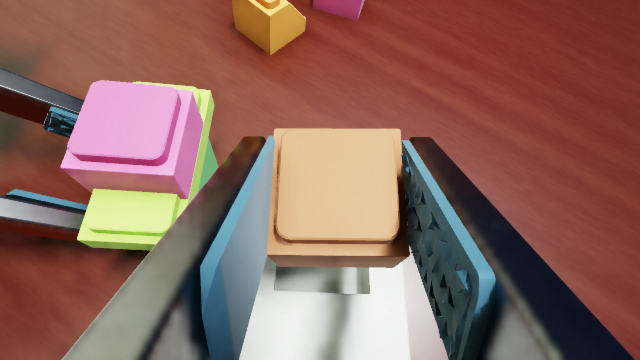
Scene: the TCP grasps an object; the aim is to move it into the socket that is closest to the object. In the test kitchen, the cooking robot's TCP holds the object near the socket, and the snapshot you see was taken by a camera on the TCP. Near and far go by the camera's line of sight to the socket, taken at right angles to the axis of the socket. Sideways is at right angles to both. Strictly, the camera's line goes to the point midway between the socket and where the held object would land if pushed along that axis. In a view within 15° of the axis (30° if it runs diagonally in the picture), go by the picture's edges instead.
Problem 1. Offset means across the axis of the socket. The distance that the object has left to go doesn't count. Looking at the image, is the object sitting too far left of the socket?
Yes
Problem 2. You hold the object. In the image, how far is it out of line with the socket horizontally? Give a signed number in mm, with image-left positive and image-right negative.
+0.8 mm
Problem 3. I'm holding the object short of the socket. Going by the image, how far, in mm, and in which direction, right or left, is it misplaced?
0.8 mm, left
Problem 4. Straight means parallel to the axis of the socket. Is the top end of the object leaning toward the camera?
Yes
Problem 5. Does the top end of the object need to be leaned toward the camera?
No
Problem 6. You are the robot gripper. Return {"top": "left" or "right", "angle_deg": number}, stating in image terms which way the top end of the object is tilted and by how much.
{"top": "left", "angle_deg": 5}
